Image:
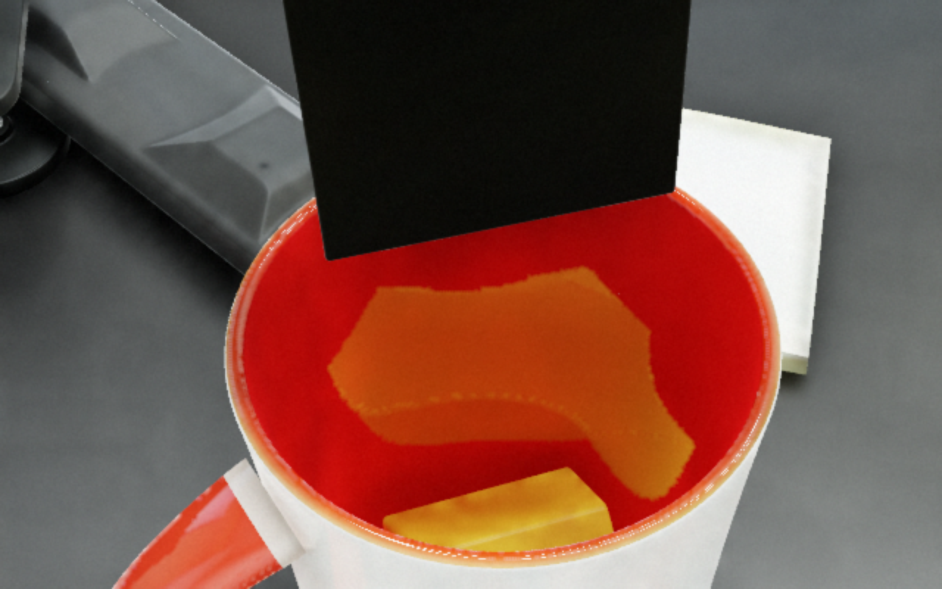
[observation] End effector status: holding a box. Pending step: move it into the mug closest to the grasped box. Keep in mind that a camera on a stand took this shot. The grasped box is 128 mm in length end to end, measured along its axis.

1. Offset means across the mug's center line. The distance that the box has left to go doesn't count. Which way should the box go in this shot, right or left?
It should go right.
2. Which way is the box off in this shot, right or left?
It's off to the left.
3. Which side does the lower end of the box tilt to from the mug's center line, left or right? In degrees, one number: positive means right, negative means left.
-1
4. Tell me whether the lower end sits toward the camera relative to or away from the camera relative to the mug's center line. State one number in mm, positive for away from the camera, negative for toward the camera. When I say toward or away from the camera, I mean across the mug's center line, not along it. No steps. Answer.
12
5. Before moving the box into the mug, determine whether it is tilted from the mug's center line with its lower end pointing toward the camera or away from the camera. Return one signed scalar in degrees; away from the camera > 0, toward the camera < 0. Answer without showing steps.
2
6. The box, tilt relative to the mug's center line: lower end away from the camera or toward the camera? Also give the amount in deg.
away, 2°
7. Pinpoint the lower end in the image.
[480, 162]
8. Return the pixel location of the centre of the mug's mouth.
[502, 328]
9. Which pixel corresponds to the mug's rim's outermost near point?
[506, 550]
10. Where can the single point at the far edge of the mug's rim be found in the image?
[498, 146]
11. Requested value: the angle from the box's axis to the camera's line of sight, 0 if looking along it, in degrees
44°
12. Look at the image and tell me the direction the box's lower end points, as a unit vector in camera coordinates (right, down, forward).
[0.01, 0.63, 0.77]
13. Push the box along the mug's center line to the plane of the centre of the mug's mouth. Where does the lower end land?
[482, 275]
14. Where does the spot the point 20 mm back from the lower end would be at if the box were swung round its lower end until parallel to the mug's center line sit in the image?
[477, 64]
